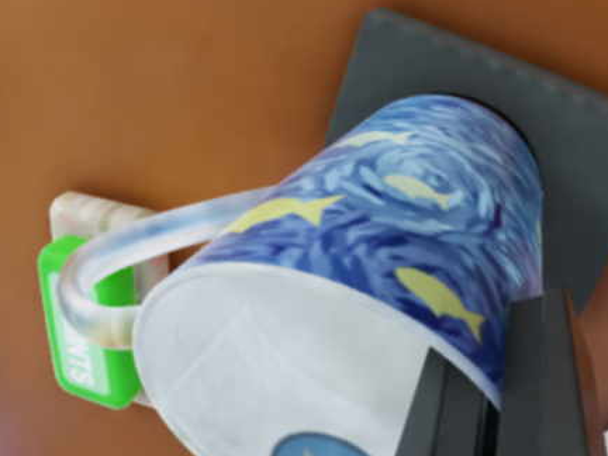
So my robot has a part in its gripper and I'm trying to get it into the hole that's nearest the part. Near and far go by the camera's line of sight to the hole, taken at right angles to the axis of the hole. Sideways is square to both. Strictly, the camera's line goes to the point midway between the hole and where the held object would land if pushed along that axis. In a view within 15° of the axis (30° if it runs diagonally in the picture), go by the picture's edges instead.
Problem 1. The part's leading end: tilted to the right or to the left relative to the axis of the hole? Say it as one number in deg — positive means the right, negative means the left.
0.2
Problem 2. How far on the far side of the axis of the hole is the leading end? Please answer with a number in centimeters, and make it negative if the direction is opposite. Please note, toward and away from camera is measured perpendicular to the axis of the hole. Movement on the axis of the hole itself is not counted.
-1.0
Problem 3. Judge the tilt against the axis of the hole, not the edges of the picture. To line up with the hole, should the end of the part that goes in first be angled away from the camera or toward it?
away
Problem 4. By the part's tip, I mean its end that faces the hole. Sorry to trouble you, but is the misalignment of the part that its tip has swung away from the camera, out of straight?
No
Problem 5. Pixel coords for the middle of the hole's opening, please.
[445, 188]
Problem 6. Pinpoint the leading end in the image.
[446, 180]
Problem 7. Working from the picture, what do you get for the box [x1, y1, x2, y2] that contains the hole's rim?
[351, 93, 542, 275]
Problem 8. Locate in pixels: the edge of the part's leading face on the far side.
[414, 244]
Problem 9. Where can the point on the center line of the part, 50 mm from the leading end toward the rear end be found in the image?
[398, 274]
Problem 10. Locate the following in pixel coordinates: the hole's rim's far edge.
[406, 264]
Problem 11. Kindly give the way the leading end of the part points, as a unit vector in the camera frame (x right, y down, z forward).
[0.23, -0.57, 0.79]
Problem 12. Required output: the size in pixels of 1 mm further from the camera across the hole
2.6
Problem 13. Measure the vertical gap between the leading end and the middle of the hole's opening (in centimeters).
1.9 cm
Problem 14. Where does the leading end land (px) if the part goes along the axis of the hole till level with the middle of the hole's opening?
[454, 163]
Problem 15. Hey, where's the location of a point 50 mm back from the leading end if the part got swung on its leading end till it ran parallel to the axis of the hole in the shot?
[415, 240]
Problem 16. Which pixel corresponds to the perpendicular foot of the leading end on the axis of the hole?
[435, 206]
